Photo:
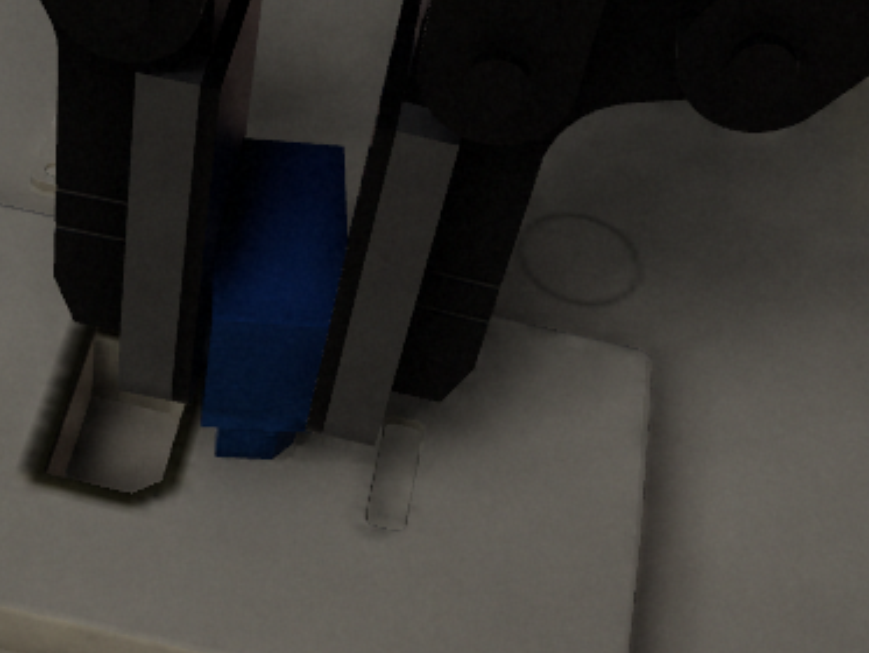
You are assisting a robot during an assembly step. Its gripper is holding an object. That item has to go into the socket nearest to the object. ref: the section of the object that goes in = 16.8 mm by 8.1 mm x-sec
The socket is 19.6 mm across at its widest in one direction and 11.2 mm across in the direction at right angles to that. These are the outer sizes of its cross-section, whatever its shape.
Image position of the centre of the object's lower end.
(254, 389)
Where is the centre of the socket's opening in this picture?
(124, 408)
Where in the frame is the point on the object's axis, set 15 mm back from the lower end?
(268, 303)
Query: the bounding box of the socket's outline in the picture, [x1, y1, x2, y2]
[47, 326, 194, 487]
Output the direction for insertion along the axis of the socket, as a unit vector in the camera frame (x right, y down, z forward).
[-0.15, 0.58, 0.80]
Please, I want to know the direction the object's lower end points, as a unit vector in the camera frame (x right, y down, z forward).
[-0.15, 0.50, 0.86]
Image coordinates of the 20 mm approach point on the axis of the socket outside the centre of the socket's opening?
(131, 273)
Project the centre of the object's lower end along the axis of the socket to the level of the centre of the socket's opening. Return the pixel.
(253, 398)
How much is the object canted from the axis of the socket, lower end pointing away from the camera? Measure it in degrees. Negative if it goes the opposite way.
+6
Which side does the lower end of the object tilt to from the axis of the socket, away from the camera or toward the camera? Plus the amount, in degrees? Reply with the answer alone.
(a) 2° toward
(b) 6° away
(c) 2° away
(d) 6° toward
b
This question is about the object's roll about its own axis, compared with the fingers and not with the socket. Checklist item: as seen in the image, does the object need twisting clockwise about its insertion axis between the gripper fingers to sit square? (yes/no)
Yes
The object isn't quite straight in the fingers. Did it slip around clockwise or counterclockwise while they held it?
It slipped around counterclockwise, 11 degrees.
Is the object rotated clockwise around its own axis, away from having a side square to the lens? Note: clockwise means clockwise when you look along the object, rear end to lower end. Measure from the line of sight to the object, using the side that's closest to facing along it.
no
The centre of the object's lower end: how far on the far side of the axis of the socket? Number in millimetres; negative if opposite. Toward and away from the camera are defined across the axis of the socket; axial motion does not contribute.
+3.1
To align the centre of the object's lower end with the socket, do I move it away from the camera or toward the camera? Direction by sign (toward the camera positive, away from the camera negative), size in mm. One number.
+3.1
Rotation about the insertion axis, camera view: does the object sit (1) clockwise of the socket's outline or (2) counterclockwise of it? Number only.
2
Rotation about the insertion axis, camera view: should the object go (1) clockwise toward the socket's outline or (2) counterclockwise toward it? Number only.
1
